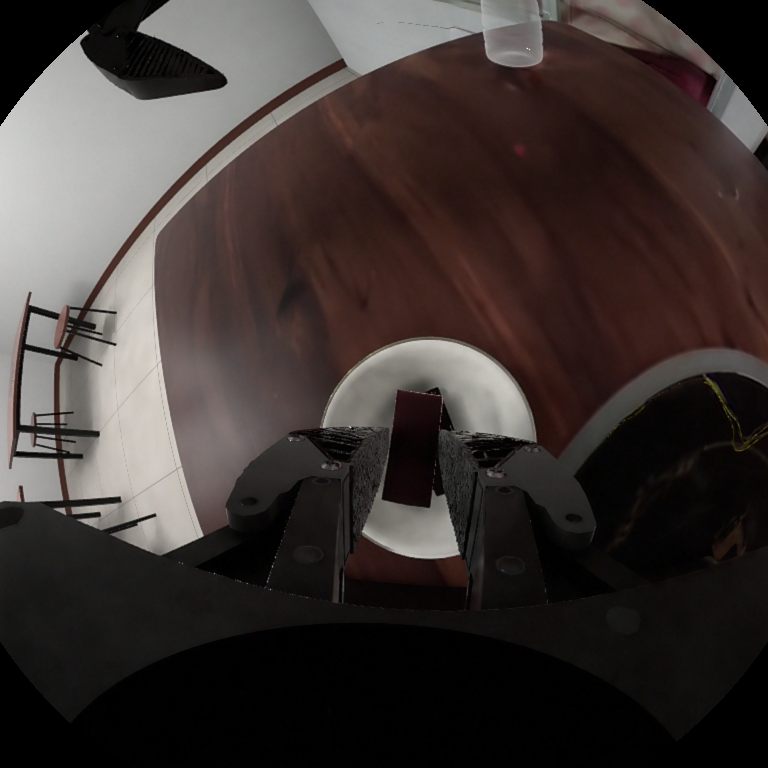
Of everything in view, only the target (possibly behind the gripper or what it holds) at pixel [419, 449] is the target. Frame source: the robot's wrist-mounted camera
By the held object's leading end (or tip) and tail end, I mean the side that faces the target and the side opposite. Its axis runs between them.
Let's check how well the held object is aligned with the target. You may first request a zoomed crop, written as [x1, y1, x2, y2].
[250, 260, 620, 630]
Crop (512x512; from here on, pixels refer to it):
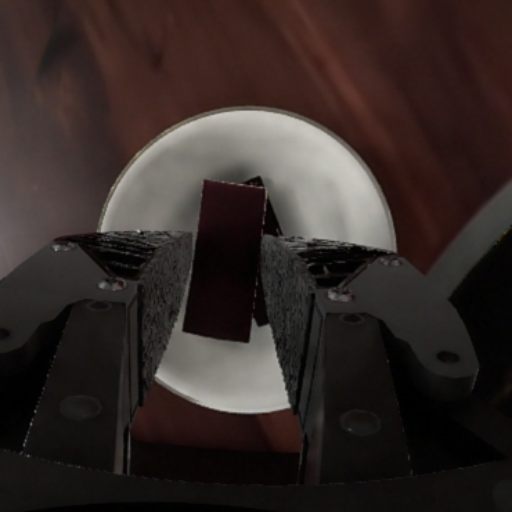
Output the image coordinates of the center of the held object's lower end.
(226, 260)
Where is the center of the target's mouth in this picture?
(234, 262)
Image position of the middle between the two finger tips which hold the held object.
(226, 249)
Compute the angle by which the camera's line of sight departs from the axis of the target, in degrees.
13 degrees
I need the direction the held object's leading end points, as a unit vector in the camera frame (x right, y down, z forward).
[0.08, 0.26, 0.96]
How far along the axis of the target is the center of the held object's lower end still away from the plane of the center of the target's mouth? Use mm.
Hard to tell from nearly end-on: roughly 3 to 19 mm. A side view would settle it.
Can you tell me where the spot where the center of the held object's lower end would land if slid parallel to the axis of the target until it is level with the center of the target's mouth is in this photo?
(231, 259)
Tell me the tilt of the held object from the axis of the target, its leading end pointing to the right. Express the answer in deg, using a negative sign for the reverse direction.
-14
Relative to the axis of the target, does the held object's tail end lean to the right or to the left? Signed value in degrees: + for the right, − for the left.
14
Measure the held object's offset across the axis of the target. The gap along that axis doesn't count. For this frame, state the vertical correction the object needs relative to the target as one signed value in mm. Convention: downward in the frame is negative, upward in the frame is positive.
-1.0 mm
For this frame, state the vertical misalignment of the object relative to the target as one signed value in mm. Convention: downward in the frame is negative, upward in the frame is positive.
+1.0 mm
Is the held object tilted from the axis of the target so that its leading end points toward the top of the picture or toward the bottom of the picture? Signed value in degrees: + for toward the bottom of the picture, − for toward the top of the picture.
7
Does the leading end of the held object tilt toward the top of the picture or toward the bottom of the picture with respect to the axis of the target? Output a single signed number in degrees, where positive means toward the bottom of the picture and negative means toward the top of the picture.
7
